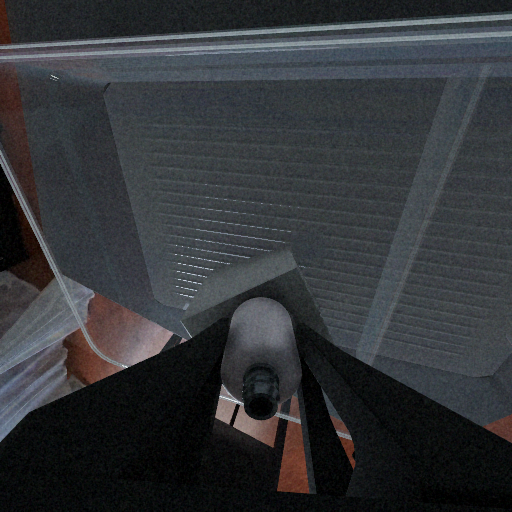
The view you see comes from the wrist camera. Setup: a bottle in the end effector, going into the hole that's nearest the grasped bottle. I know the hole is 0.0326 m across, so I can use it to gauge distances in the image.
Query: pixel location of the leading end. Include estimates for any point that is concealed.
x=261, y=323

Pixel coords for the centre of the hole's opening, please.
x=264, y=329

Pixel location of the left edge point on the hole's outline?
x=233, y=330

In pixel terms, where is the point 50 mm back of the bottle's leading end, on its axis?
x=260, y=405

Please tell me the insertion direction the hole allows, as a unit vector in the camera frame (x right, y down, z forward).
[0.01, -0.27, 0.96]

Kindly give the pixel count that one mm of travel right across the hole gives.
1.9

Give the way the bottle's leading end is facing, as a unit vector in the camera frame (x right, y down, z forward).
[0.02, -0.26, 0.96]

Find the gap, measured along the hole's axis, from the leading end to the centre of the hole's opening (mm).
1.2 mm

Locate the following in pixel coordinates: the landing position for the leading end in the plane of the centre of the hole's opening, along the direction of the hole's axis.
x=261, y=322

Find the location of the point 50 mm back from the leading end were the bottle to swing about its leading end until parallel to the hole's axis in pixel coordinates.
x=262, y=406

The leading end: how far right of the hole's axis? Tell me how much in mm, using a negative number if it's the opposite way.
-1.6

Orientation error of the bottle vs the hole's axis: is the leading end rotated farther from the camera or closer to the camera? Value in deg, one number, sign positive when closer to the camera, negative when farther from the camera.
-0.6

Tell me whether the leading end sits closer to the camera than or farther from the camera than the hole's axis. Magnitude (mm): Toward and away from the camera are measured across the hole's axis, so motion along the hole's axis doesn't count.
closer, 4.4 mm

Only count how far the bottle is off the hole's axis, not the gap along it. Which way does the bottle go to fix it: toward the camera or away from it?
Away from the camera, 4.4 mm.
